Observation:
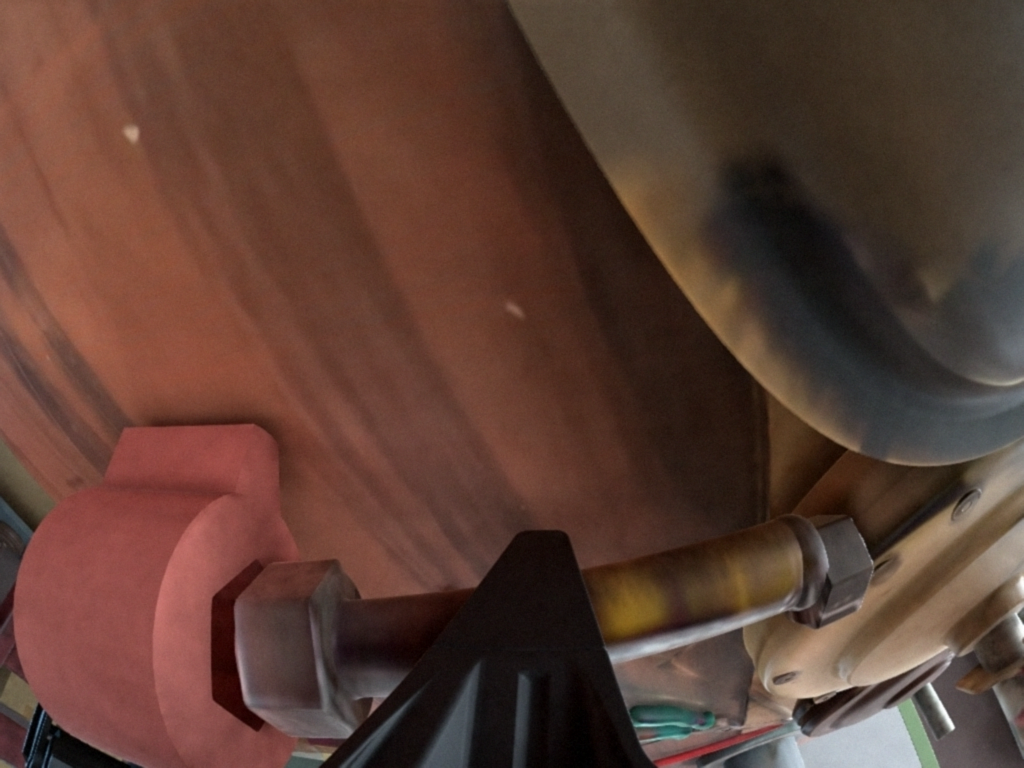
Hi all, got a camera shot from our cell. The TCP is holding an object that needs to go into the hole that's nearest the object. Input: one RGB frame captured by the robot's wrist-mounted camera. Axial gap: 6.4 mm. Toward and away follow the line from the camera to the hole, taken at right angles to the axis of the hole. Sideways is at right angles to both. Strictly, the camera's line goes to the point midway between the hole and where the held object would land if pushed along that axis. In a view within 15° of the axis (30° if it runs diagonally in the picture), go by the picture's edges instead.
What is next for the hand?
Tilt the object's back end 6° down in the image, pivoting on its leading end. Move the object 0.002 m farther from the camera. Then push it straight in.
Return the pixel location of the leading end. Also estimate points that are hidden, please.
[274, 650]
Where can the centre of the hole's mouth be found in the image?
[255, 646]
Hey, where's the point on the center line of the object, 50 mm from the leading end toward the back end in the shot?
[483, 636]
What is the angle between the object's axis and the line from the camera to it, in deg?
62°
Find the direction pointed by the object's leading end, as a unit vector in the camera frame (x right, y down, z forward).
[-0.99, 0.15, -0.07]
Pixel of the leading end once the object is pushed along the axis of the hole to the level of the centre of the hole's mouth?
[251, 647]
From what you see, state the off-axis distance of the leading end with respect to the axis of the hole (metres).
0.002 m
